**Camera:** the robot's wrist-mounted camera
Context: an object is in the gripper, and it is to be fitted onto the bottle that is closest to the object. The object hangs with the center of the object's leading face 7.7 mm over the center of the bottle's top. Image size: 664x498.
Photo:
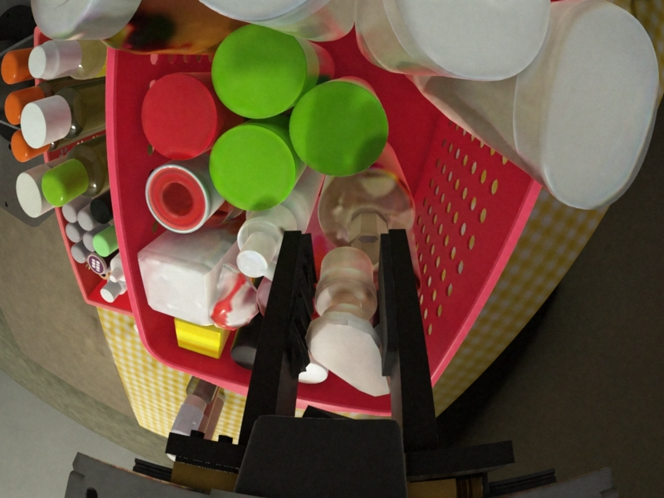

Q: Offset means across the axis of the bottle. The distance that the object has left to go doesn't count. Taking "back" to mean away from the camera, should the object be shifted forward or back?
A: forward
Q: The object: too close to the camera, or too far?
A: Too far
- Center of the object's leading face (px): (346, 268)
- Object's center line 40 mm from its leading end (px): (341, 330)
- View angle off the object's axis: 34.2°
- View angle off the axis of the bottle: 31.2°
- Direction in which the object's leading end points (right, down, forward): [0.08, -0.51, 0.86]
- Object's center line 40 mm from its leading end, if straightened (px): (340, 330)
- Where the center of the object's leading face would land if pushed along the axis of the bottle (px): (347, 259)
